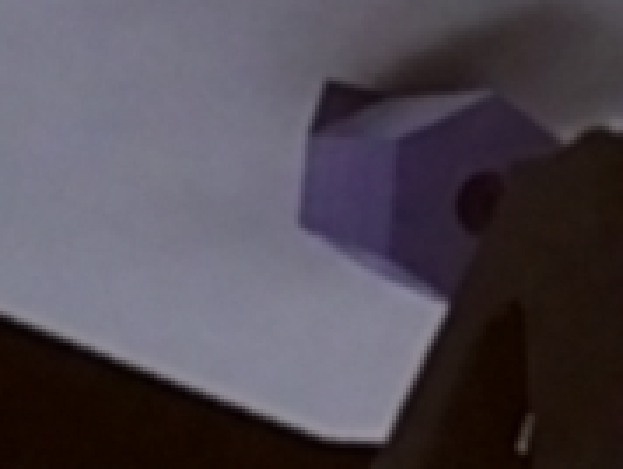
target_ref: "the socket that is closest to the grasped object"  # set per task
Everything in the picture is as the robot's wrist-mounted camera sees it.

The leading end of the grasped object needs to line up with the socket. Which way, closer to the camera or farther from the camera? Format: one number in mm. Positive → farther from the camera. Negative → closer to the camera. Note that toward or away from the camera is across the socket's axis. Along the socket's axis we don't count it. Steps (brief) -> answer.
Leading end at [516, 175], socket at [488, 204]
Gap along the axis ≈ 16.9 mm
Pushed straight in, it lands at [459, 169]
Its miss has a component of 34.8 px closer to the camera
Scale that way ≈ 8.11 px/mm
Offset = 34.8 / 8.11 = 4.3 mm
So: 4.3
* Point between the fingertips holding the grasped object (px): [603, 171]
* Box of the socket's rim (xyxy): [455, 169, 521, 239]
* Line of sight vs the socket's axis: 22°
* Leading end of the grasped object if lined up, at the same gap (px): [549, 215]
